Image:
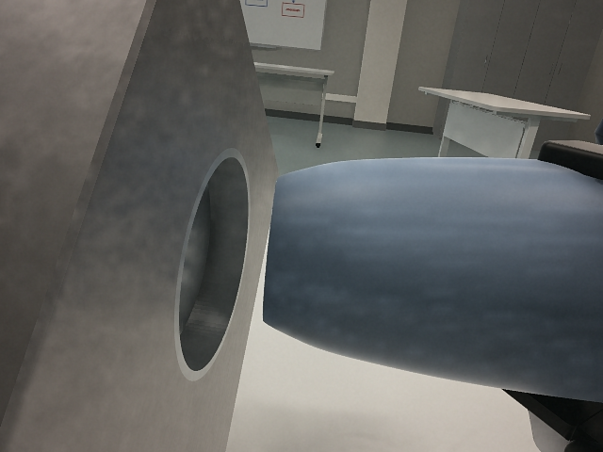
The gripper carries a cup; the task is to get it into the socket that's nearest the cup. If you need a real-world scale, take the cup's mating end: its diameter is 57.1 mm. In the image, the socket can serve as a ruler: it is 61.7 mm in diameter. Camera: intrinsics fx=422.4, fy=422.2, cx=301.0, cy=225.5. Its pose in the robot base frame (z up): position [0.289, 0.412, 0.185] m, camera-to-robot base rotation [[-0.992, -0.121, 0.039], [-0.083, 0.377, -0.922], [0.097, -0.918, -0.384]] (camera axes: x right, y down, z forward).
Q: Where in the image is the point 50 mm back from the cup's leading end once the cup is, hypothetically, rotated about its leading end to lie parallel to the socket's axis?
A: [426, 272]
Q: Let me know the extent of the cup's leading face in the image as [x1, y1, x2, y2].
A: [261, 174, 277, 323]
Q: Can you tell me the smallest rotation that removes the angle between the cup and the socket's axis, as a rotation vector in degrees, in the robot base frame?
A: [0, 0, -7]
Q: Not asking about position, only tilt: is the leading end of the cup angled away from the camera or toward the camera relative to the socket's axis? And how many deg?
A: toward, 7 degrees
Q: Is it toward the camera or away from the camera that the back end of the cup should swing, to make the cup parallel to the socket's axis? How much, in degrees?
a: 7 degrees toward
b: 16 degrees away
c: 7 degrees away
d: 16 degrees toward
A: a
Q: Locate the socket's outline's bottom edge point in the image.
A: [203, 368]
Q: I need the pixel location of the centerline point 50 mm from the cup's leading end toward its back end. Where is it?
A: [422, 263]
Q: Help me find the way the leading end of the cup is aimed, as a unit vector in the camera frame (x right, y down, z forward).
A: [-0.99, -0.10, -0.03]
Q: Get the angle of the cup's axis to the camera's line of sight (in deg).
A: 88 degrees
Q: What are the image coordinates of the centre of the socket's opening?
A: [221, 262]
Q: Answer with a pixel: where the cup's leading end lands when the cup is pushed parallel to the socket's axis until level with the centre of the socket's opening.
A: [234, 243]
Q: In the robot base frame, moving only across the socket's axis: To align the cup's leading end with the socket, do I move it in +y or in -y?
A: +y
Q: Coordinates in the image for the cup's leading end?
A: [270, 248]
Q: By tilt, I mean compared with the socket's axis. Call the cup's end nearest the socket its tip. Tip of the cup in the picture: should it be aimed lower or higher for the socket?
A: higher
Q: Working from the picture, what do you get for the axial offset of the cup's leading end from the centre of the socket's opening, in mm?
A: 11.8 mm
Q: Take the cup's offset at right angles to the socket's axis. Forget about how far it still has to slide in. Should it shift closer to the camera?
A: Yes
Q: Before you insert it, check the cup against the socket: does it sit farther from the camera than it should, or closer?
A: Farther
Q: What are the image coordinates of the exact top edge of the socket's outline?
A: [238, 160]
